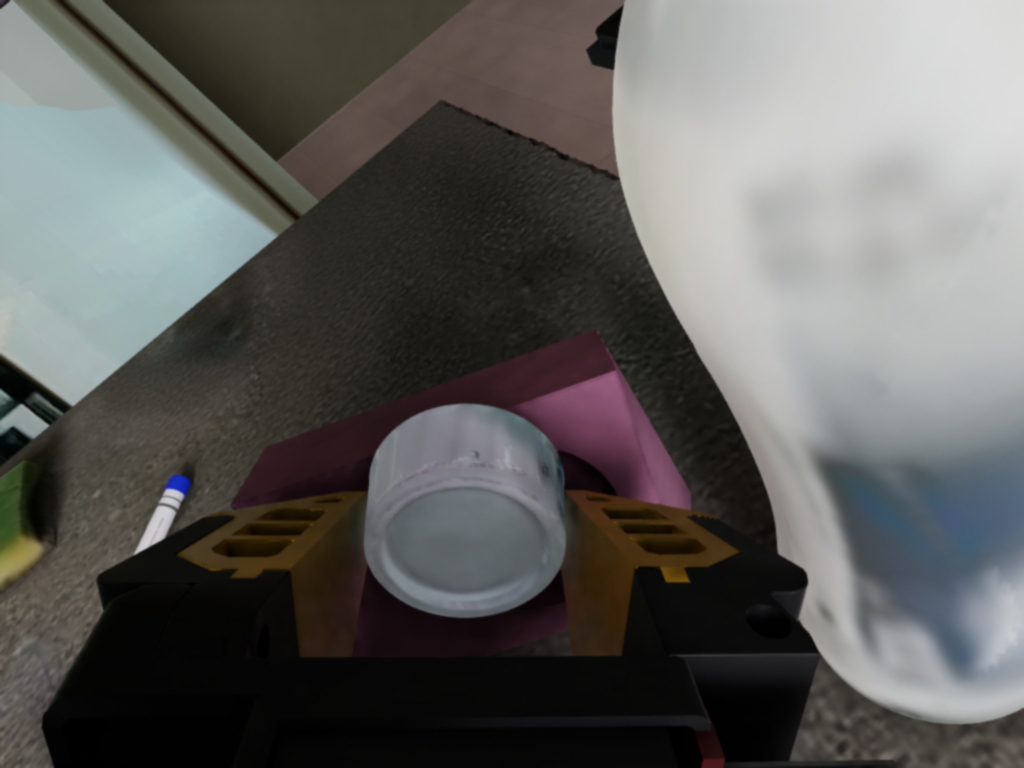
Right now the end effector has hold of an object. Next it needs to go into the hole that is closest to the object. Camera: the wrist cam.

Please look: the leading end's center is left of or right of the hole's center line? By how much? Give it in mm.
14.5 mm left

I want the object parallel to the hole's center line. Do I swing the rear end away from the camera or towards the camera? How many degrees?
9.0° towards

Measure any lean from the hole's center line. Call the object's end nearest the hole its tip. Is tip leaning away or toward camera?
toward

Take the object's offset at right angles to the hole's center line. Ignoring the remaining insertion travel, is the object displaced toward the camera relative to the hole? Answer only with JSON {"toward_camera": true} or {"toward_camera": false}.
{"toward_camera": true}

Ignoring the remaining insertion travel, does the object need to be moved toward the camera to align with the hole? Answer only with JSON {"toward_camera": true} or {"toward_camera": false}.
{"toward_camera": false}
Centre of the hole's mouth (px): (527, 532)
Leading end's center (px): (467, 482)
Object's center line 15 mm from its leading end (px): (466, 526)
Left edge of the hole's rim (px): (431, 536)
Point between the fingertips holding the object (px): (467, 517)
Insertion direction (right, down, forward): [-0.04, -0.39, 0.92]
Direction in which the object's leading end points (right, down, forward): [-0.03, -0.53, 0.85]
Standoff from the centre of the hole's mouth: 6.8 mm
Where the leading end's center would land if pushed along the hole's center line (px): (468, 468)
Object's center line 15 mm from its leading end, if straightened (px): (466, 518)
